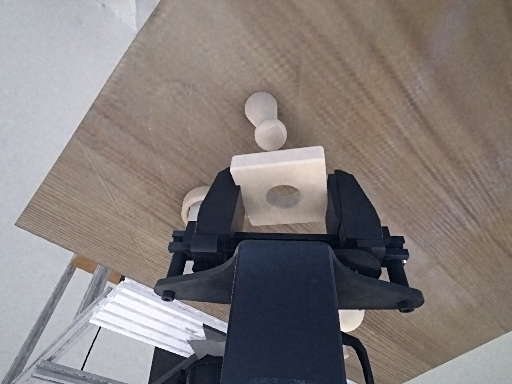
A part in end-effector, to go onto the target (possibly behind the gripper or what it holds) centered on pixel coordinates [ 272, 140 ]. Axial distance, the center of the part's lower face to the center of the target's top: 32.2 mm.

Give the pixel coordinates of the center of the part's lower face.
(283, 182)
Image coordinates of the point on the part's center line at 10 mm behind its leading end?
(283, 197)
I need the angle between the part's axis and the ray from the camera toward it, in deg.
46
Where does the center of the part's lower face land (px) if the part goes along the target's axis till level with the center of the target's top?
(274, 155)
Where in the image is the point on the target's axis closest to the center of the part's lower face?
(282, 166)
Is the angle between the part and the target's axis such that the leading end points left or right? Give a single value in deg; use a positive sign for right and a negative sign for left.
14
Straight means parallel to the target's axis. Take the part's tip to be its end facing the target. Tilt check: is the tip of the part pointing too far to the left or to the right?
right
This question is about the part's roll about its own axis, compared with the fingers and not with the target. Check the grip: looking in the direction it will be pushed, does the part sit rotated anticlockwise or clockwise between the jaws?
It sits rotated anticlockwise between the jaws.
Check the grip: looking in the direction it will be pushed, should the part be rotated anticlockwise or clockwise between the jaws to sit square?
It should be rotated clockwise between the jaws.
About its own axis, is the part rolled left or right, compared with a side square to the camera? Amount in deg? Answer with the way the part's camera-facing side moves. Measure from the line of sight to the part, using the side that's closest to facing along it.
9 degrees left
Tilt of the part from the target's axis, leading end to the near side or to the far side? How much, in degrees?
11 degrees to the near side
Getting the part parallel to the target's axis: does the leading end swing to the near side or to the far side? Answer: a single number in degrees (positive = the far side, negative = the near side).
11
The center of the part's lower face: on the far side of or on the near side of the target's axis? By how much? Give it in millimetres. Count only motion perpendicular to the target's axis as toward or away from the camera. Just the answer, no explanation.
9.3 mm to the far side
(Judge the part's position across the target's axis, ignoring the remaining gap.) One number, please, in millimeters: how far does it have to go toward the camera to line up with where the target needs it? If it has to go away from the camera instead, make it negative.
+9.3 mm
